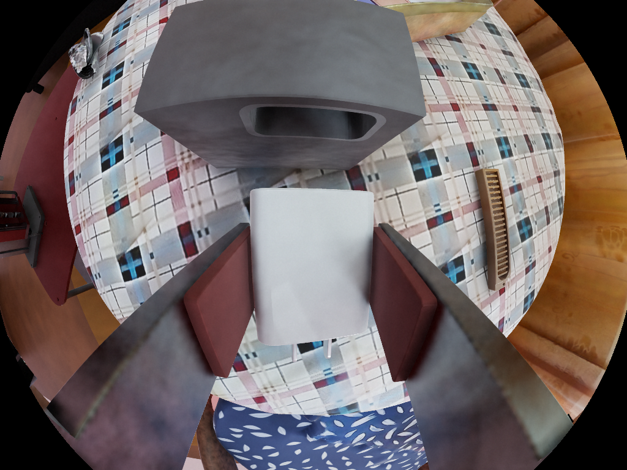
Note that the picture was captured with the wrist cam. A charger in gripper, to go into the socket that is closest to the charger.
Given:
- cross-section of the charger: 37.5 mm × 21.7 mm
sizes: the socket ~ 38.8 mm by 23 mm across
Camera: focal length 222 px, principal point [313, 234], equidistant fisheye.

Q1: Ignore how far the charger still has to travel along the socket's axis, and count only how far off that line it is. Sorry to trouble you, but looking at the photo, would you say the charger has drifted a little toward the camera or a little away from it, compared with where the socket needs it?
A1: away

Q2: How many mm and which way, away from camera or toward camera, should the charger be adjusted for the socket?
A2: 2.5 mm toward the camera.
